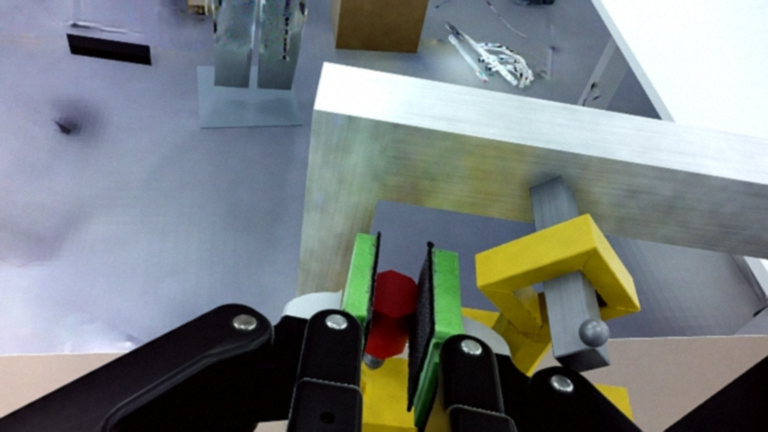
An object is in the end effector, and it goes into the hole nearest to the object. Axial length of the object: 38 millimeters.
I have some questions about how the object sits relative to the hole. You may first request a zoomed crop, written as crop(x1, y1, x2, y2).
crop(310, 310, 430, 430)
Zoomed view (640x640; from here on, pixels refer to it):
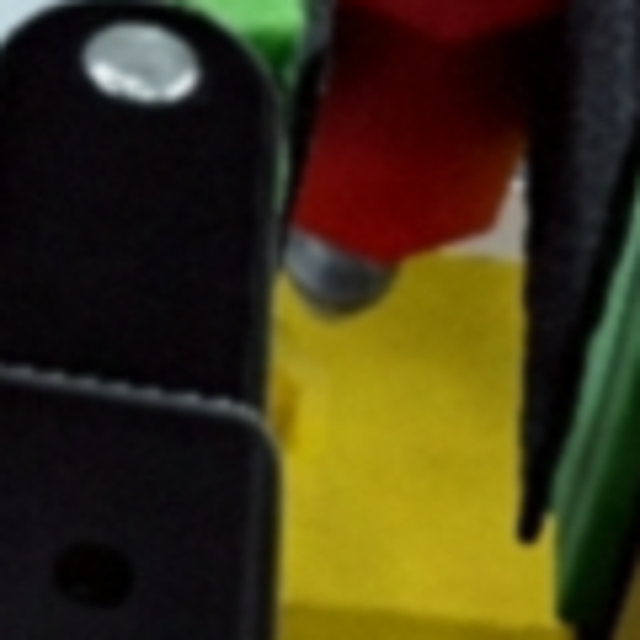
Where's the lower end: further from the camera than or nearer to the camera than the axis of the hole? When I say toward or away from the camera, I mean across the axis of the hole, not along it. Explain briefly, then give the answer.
Lower end at (329, 297), hole at (229, 399)
Gap along the axis ≈ 8.2 mm
Pushed straight in, it lands at (310, 359)
Its miss has a component of 61.5 px further from the camera
Scale that way ≈ 15.13 px/mm
Offset = 61.5 / 15.13 = 4.1 mm
=> Further
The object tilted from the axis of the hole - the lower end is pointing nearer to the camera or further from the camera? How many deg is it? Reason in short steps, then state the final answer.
If it were straight, the object would be seen about 28° from end-on
It's seen about 33° from end-on
Its back end leans 33 - 28 = 5° further from the camera, so its lower end points nearer to the camera
=> 5° nearer
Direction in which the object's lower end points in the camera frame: [-0.17, 0.71, 0.69]
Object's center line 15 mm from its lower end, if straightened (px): (368, 174)
